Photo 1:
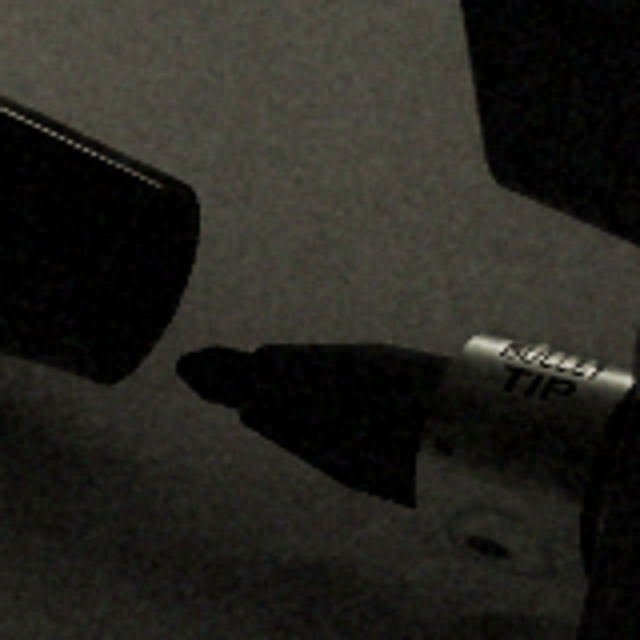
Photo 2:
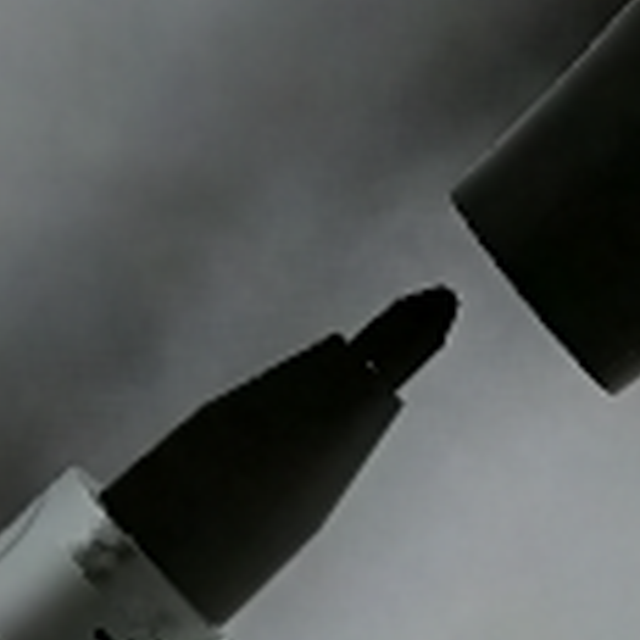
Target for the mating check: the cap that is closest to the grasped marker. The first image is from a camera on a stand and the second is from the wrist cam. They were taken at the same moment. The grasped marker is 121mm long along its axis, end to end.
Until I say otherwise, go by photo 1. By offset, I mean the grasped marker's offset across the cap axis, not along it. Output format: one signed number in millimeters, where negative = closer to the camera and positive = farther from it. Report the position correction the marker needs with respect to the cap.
-2.5
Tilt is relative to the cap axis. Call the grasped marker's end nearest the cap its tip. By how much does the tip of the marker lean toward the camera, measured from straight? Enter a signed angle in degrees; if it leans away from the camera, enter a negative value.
-9°
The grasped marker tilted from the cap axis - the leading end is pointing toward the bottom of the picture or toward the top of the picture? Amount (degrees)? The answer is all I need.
Down, 8°
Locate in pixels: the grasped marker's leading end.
[178, 363]
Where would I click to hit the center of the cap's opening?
[143, 283]
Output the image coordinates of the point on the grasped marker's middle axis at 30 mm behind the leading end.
[553, 464]
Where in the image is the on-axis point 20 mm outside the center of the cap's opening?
[389, 390]
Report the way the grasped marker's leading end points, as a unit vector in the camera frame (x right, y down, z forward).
[-0.85, -0.18, 0.49]
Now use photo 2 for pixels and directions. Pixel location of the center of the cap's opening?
[532, 292]
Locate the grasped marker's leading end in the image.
[454, 291]
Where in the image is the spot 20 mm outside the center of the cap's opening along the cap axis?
[269, 502]
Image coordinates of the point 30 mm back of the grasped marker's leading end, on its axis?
[83, 631]
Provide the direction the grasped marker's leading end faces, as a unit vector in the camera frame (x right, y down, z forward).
[0.74, -0.67, 0.03]
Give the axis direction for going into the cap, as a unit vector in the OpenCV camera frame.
[0.77, -0.62, -0.16]
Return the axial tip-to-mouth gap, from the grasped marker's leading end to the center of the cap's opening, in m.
0.0039 m
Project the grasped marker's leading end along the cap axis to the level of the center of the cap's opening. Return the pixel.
[505, 250]
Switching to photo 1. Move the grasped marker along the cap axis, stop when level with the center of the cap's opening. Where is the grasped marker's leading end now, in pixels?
[131, 343]
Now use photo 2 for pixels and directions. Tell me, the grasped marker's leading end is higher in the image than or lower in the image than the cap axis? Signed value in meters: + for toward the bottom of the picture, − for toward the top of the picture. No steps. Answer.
-0.0029
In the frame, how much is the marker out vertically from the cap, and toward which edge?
2.9 mm, toward the top edge
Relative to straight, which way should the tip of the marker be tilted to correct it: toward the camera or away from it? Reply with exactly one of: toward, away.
toward
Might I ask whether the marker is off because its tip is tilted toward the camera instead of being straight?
No
